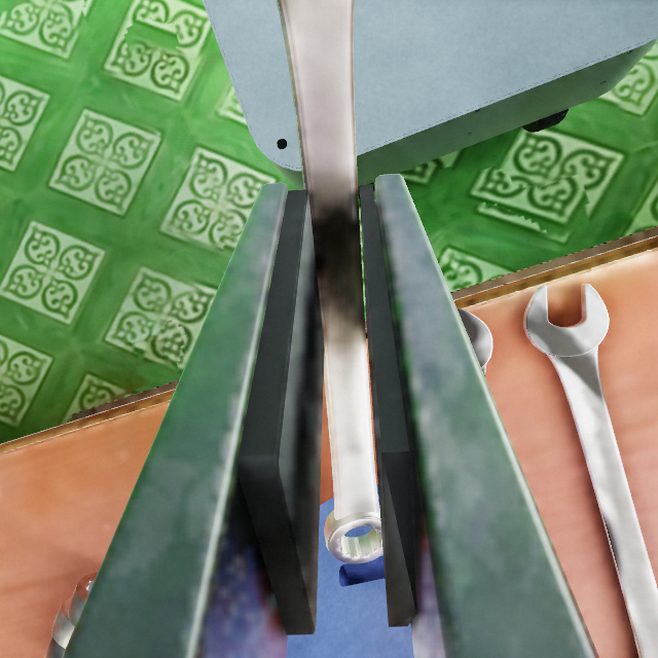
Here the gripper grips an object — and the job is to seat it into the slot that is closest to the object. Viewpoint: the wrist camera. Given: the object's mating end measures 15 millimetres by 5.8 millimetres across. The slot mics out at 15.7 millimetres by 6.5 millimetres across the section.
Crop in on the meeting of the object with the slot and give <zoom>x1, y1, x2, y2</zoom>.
<zoom>160, 308, 510, 658</zoom>
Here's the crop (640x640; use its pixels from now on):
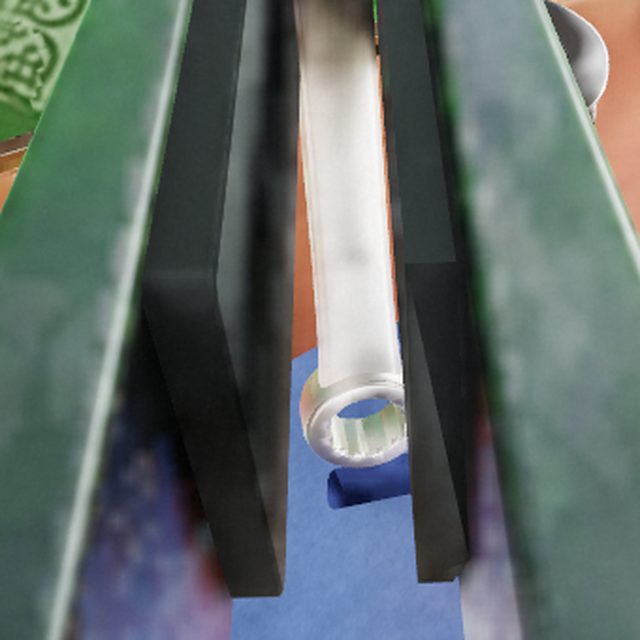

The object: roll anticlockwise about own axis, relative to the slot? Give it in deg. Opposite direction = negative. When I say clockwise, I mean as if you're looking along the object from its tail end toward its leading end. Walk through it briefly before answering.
Across its leading end, its midline runs from [331, 458] to [402, 444]
Matched to the slot, that would run from [330, 453] to [403, 449]
So it's rolled about 9° anticlockwise
Answer: 9

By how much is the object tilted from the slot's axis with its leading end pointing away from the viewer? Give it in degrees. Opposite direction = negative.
8

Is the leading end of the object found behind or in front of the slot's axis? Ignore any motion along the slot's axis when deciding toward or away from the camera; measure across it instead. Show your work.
Leading end at [366, 451], slot at [384, 478]
Gap along the axis ≈ 9.3 mm
Pushed straight in, it lands at [387, 503]
Its miss has a component of 24.5 px toward the viewer
Scale that way ≈ 6.23 px/mm
Offset = 24.5 / 6.23 = 3.9 mm
Answer: in front

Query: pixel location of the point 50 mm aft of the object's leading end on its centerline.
[336, 110]

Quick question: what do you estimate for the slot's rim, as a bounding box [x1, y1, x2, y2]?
[327, 446, 445, 511]

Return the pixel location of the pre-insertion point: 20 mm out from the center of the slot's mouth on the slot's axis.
[338, 363]
